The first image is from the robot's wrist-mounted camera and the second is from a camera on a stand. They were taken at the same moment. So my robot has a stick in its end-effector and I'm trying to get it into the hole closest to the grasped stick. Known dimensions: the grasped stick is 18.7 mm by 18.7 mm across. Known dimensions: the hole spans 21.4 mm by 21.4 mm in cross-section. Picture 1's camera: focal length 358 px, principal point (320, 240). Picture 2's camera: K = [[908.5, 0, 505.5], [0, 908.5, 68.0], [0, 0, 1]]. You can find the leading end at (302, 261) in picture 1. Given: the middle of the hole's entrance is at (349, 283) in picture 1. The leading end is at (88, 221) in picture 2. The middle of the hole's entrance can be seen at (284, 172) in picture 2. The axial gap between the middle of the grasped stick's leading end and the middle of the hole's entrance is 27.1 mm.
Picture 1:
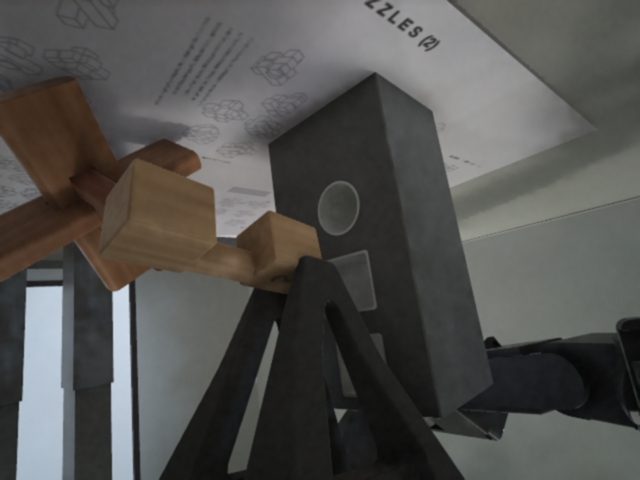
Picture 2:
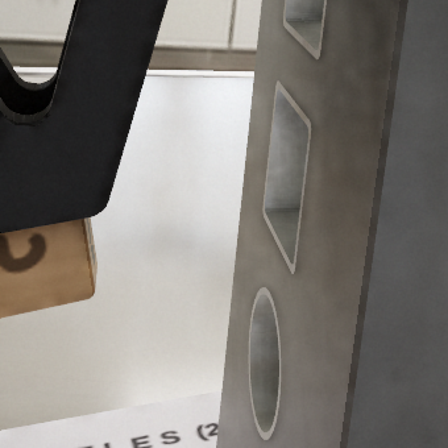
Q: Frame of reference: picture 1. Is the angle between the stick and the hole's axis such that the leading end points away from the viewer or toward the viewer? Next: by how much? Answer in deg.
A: Toward, 1°
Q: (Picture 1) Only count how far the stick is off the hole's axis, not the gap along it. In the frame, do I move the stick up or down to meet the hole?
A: down
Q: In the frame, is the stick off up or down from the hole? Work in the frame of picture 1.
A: up
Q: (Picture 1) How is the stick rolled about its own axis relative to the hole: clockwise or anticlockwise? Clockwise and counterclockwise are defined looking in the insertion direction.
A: Anticlockwise
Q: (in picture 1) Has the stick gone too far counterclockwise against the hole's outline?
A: Yes
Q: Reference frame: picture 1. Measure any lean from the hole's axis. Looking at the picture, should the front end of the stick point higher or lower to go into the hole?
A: higher
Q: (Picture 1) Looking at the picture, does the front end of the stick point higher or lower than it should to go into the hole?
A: lower
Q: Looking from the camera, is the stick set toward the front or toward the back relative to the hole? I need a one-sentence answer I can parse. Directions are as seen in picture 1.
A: It is set toward the front.
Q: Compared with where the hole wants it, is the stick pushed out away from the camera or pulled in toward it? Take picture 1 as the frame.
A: Pulled in
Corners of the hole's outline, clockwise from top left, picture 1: (326, 262), (365, 252), (374, 306), (333, 312)
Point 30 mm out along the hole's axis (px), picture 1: (295, 285)
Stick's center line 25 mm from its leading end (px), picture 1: (244, 244)
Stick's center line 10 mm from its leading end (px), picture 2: (10, 235)
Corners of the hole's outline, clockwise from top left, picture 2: (277, 86), (309, 128), (293, 267), (264, 210)
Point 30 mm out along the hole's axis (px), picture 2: (69, 174)
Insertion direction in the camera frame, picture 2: [0.89, 0.05, 0.45]
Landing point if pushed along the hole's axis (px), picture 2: (275, 215)
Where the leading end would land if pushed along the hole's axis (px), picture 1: (350, 262)
